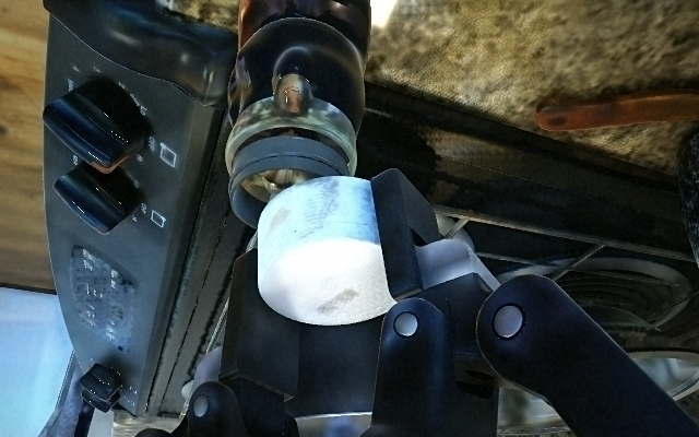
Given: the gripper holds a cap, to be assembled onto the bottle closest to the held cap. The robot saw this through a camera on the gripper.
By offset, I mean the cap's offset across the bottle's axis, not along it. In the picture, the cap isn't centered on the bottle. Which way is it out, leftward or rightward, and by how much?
Rightward, 12.5 mm
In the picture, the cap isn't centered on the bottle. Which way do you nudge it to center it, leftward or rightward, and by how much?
Leftward, 12.5 mm
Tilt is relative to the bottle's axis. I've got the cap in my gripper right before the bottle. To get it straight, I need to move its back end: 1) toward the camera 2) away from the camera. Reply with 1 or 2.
2
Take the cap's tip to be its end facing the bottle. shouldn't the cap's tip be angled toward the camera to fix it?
yes
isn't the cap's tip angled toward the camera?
no
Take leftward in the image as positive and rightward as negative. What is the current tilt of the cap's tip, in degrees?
3°
